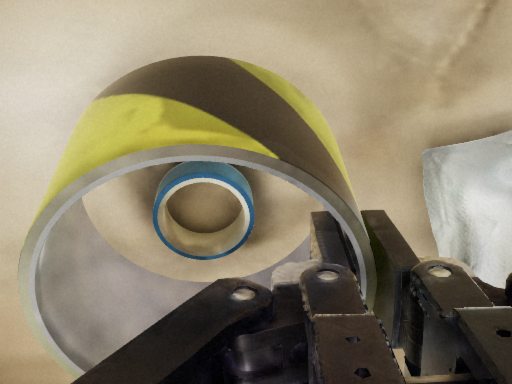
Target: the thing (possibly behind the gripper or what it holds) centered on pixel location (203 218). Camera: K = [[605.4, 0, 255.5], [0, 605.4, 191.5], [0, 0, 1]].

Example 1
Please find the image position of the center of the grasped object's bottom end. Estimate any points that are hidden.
(205, 186)

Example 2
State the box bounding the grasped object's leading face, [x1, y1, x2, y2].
[65, 54, 341, 290]

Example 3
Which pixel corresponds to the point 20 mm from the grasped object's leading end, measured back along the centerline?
(203, 223)

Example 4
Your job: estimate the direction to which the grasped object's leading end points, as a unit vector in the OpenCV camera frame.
[-0.05, -0.53, 0.84]

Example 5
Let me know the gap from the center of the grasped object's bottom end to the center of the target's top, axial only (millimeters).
7

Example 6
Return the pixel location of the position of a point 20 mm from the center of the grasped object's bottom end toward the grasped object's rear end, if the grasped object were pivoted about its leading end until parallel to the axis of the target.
(203, 219)

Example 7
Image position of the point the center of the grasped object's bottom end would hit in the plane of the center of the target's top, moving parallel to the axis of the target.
(205, 176)

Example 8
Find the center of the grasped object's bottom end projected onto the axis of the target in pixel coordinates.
(203, 229)

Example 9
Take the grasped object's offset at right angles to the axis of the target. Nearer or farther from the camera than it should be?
nearer

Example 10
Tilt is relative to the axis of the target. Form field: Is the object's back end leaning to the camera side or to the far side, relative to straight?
The back end leans 3.6° to the far side.
